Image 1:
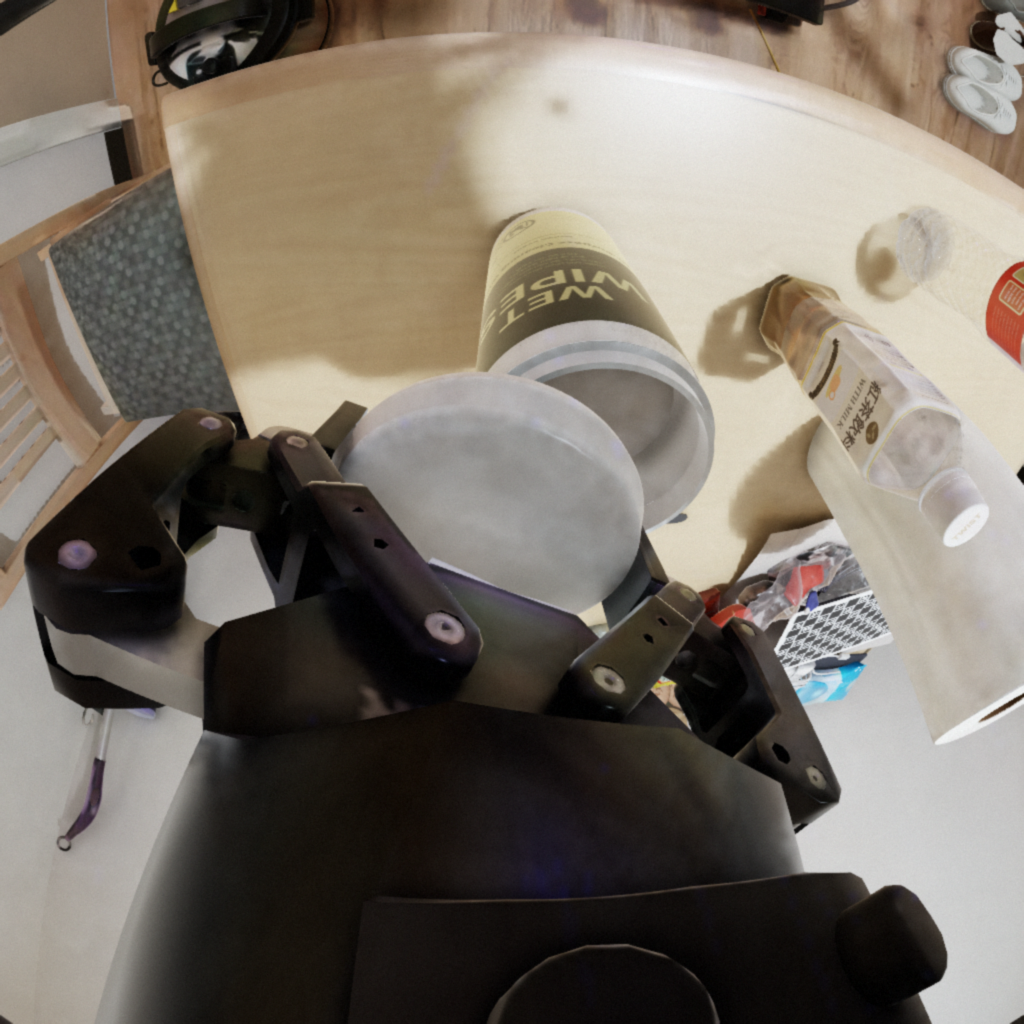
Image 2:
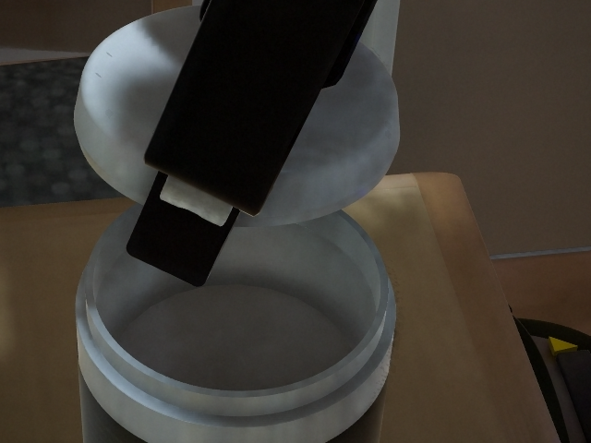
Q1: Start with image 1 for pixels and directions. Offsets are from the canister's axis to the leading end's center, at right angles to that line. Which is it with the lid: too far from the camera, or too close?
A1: Too close to the camera, 8.0 mm.
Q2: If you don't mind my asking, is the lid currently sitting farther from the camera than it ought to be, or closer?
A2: closer
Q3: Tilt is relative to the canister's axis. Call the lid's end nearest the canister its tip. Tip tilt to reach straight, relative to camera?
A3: 3.4° toward the camera.
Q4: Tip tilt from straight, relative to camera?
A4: 3.4° away from the camera.
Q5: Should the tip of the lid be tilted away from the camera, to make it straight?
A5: No
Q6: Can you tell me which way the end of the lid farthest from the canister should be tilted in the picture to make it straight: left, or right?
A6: Right
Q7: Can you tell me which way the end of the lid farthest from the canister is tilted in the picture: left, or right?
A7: Left
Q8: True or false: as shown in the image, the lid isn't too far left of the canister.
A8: False
